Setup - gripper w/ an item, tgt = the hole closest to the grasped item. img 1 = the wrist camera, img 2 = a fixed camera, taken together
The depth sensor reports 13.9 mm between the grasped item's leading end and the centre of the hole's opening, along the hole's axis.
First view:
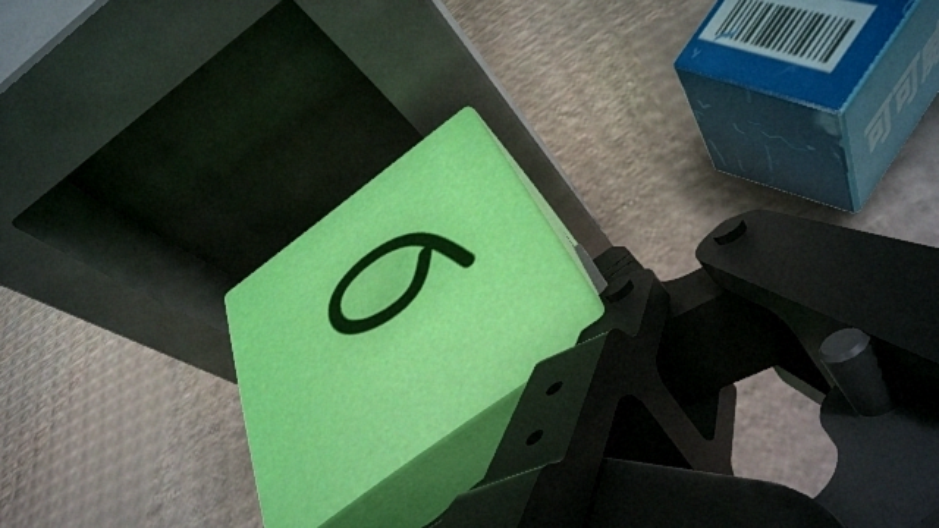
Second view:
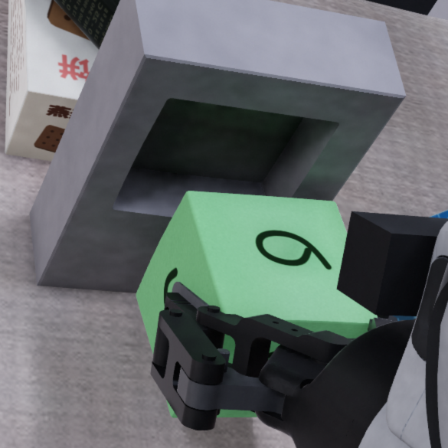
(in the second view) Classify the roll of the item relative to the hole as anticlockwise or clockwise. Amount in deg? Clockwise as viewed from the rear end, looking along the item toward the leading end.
1° clockwise

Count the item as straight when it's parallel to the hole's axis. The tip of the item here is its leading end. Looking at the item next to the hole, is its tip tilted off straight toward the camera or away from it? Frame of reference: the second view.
Its tip is tilted off away from the camera.

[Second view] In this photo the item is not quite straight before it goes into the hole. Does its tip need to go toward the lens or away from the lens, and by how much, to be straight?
Toward the lens, 4°

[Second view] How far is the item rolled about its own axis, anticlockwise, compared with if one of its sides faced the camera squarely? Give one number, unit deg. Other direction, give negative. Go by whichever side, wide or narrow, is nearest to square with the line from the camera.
-32

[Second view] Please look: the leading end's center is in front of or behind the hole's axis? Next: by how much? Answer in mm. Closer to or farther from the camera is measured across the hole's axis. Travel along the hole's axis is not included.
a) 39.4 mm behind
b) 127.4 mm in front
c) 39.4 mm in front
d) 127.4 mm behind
a

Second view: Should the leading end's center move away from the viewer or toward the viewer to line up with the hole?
toward

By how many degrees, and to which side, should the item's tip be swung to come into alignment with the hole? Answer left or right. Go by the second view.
5 degrees, right

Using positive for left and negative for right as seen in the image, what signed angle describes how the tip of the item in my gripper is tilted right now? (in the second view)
5°

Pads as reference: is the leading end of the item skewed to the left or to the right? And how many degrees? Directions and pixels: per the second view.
0°
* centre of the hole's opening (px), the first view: [269, 208]
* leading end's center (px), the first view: [425, 276]
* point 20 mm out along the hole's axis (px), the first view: [286, 270]
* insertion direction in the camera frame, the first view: [-0.34, -0.72, 0.61]
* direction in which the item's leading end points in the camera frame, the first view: [-0.33, -0.64, 0.70]
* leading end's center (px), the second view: [233, 247]
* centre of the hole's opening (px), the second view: [222, 167]
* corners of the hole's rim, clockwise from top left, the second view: [165, 97], [341, 122], [271, 227], [109, 210]
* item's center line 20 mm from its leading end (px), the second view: [244, 282]
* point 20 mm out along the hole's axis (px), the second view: [230, 206]
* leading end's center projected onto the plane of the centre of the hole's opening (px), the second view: [228, 221]
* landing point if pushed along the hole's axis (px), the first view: [409, 238]
